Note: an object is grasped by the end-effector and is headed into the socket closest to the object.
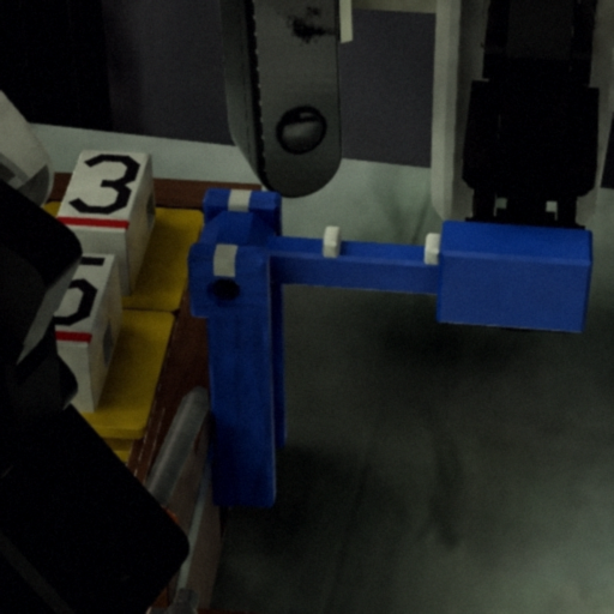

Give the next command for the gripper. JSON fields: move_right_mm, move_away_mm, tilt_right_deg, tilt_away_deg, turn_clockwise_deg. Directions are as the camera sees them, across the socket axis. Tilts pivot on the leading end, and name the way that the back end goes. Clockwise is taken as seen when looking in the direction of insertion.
{"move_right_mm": -0.1, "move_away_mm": 3.3, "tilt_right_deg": 7, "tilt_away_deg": -11, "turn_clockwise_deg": 0}

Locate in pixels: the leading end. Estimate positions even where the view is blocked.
(201, 389)

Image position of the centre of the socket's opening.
(225, 292)

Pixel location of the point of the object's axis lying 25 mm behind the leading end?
(163, 477)

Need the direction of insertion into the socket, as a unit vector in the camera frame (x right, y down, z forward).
[0.12, -0.62, 0.77]

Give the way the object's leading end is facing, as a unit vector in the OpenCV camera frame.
[0.29, -0.72, 0.63]

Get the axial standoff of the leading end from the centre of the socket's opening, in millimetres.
39 mm

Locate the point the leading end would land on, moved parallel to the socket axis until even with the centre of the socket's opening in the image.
(228, 282)
